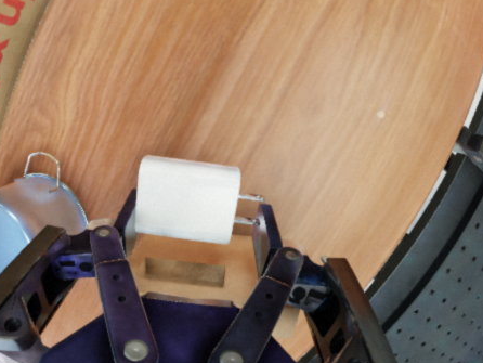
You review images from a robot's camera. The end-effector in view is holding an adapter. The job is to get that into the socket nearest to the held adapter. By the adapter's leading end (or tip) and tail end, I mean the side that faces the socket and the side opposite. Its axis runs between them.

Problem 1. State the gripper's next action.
Tilt the adapter's tail end 5 degrees to the left, pivoting on its leading end. Roll it 6 degrees clockwise, as seen from its tail end. Move the adapter 0.0020 m further from the camera. Then push it straight in.

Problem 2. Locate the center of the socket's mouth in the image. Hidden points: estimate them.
(181, 271)

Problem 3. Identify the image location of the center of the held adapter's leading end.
(182, 235)

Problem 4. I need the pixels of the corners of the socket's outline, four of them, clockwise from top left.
(145, 257), (226, 265), (223, 288), (132, 277)

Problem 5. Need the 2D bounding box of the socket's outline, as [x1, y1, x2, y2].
[132, 257, 226, 288]

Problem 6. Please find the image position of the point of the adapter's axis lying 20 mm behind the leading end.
(187, 198)

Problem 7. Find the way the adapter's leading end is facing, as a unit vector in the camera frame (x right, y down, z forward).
[-0.11, 0.96, 0.27]

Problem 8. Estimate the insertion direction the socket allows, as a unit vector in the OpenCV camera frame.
[-0.02, 0.96, 0.26]

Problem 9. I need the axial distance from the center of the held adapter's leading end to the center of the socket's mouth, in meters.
0.0234

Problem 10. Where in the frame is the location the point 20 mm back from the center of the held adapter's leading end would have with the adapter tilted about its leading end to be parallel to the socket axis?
(183, 198)

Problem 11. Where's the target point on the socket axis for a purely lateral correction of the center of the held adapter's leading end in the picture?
(182, 233)

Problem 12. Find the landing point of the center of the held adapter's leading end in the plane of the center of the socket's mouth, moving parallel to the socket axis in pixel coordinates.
(181, 273)
